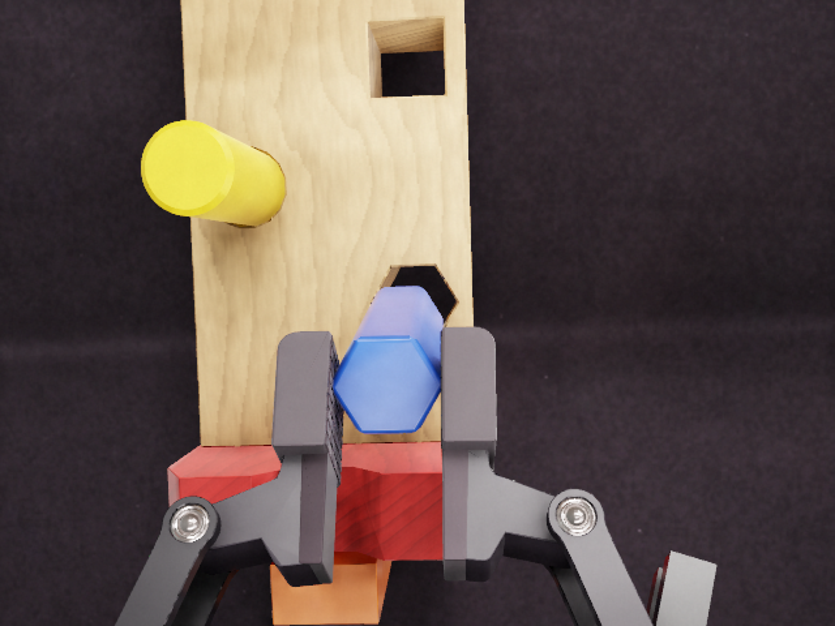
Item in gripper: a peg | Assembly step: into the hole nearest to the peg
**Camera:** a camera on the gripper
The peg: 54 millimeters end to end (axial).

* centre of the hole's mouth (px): (415, 303)
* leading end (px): (402, 322)
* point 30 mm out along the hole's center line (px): (405, 311)
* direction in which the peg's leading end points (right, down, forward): [0.03, -0.16, 0.99]

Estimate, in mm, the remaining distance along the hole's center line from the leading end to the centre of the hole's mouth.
Can't tell exactly when looking along the axis: probably 0 to 18 mm. A look from the side would settle it.
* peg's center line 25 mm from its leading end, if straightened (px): (393, 331)
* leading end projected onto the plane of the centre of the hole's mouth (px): (403, 321)

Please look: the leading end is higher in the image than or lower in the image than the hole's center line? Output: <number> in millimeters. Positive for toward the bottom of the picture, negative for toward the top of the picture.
4

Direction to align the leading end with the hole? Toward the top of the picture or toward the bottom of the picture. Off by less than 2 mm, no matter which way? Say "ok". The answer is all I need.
up

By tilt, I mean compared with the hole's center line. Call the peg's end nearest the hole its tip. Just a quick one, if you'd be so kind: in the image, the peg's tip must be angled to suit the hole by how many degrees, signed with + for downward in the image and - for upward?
+6°

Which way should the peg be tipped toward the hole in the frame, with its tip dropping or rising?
dropping

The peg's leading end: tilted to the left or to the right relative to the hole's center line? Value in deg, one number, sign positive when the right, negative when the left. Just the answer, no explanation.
-1
